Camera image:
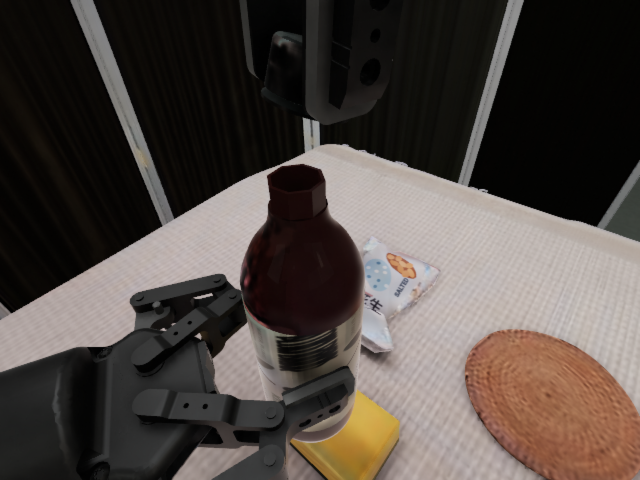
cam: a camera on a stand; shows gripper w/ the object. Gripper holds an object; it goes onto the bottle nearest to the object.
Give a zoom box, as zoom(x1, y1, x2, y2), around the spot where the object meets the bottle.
zoom(230, 30, 440, 240)
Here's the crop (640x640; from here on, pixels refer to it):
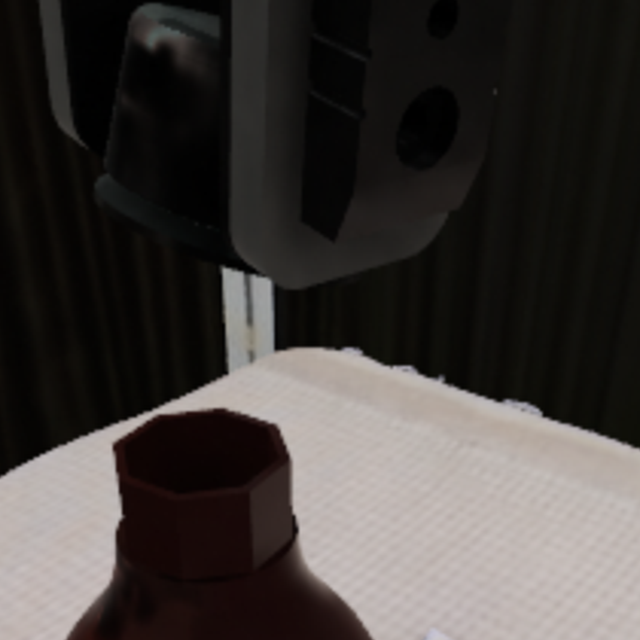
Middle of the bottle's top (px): (201, 449)

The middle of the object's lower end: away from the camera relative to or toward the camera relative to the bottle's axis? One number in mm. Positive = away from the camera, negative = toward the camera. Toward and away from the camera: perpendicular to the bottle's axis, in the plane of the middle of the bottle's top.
-6

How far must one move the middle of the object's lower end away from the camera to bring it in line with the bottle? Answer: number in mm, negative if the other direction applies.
6

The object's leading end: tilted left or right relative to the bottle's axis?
Left

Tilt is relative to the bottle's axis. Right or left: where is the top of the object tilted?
right
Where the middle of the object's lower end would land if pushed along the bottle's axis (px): (243, 470)

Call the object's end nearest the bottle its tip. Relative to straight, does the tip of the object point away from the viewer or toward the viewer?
toward

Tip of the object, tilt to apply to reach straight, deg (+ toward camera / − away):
-5°
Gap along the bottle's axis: 30 mm

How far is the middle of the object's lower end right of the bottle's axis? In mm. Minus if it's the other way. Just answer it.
5

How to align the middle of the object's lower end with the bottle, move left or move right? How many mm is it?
Left, 5 mm
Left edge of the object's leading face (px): (93, 192)
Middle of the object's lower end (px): (231, 230)
